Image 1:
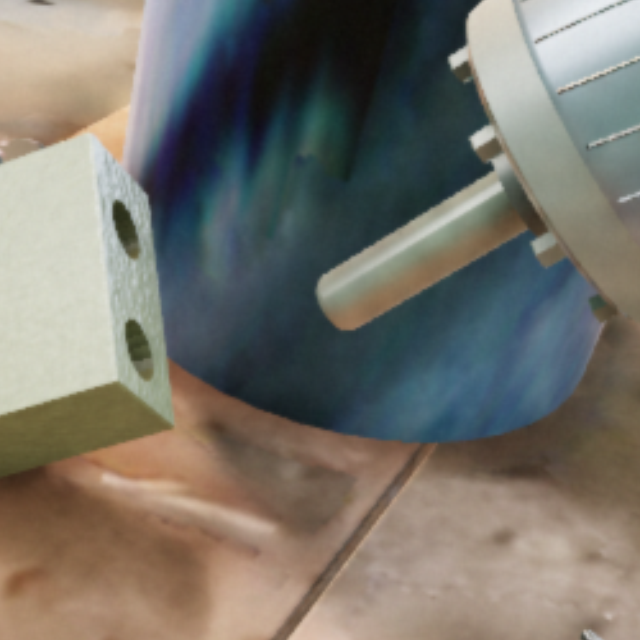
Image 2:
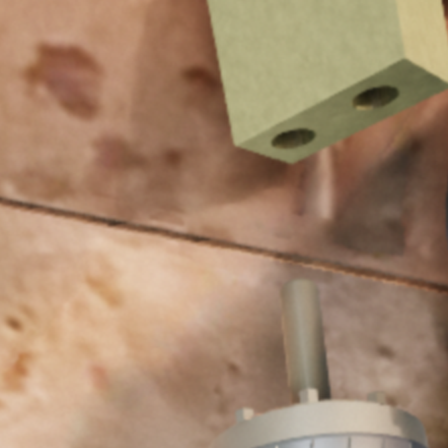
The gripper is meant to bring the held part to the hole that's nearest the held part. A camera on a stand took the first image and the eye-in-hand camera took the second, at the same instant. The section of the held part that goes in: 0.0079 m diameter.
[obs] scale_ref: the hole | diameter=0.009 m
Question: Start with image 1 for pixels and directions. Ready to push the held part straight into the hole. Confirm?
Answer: Not yet. Tilt the held part's tail end 13° down in the image and 11° farther from the camera, pivoting on its leading end. Shift the held part 0.002 m up in the image and 0.004 m farther from the camera. Then push it straight in.
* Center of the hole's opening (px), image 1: [139, 350]
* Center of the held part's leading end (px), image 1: [332, 306]
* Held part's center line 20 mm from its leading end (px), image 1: [464, 227]
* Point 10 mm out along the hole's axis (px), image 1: [205, 330]
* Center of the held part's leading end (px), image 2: [298, 287]
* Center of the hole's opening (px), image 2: [293, 139]
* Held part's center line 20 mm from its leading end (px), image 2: [308, 379]
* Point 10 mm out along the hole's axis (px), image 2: [302, 190]
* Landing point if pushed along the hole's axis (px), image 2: [272, 143]
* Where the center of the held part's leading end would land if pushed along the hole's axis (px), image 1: [134, 365]
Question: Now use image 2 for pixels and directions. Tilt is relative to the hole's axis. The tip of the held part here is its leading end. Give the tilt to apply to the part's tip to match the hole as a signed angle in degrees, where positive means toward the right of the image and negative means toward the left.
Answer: -3°
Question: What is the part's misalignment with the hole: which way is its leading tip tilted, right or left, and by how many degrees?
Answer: Right, 3 degrees
